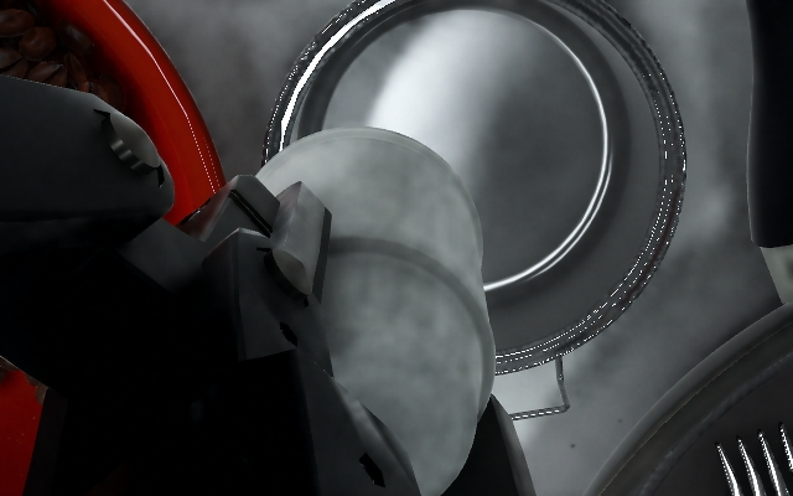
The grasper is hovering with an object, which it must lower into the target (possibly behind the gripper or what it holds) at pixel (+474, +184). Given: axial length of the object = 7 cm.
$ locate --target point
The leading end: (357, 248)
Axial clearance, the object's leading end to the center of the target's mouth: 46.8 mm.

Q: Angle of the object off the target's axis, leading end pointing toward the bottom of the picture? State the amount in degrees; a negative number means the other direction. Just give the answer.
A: -1

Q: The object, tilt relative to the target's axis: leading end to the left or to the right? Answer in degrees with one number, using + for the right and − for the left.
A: -1

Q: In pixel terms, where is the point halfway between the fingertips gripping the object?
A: (348, 338)

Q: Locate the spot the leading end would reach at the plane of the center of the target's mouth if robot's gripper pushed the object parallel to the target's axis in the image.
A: (361, 186)
